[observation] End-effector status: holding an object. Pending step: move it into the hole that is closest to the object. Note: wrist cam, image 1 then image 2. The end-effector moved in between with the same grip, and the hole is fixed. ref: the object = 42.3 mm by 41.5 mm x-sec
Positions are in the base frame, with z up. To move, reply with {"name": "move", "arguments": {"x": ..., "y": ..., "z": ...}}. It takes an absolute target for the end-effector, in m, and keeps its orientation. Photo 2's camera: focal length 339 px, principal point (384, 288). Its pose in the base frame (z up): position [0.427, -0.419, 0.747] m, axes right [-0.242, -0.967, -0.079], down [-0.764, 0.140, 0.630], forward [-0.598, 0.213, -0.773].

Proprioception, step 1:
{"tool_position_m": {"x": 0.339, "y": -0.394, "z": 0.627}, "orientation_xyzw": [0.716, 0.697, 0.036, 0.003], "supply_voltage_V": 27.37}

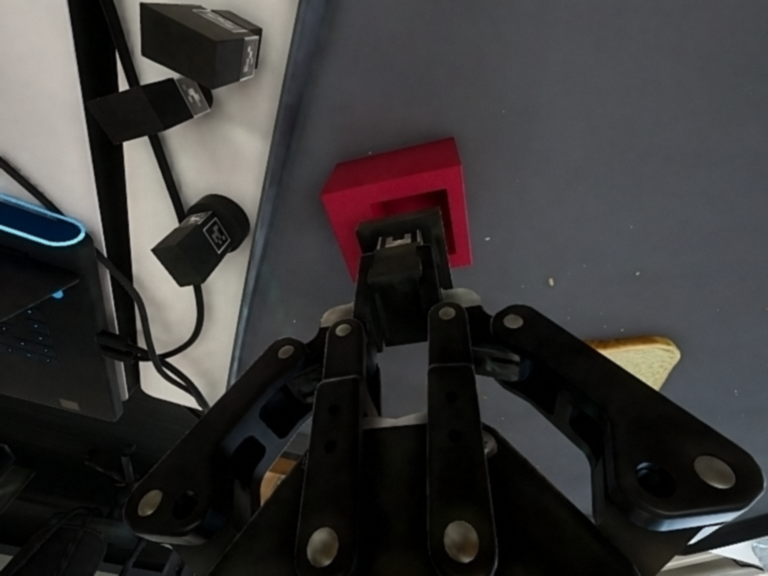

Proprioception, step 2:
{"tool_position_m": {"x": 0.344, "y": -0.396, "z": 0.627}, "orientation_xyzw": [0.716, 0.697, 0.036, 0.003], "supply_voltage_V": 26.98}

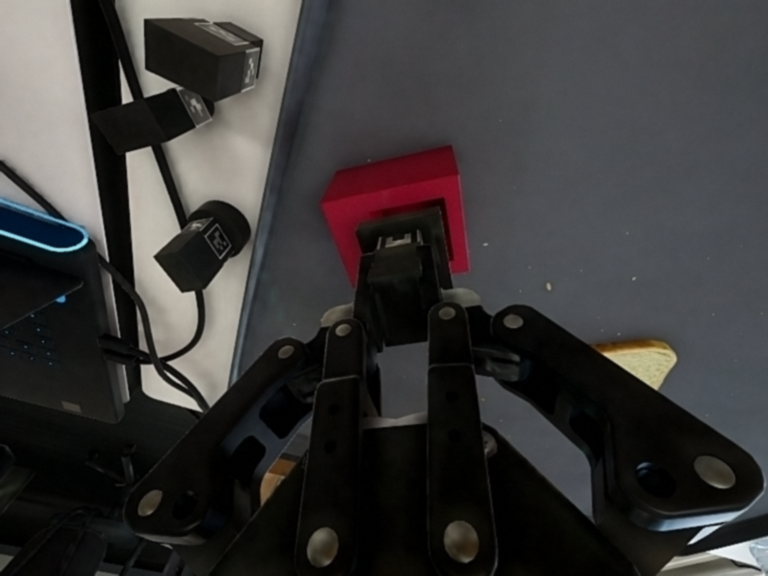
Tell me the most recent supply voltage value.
26.98 V
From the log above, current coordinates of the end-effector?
{"x": 0.344, "y": -0.396, "z": 0.627}
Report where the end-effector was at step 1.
{"x": 0.339, "y": -0.394, "z": 0.627}
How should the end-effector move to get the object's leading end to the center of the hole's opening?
{"name": "move", "arguments": {"x": 0.339, "y": -0.398, "z": 0.606}}
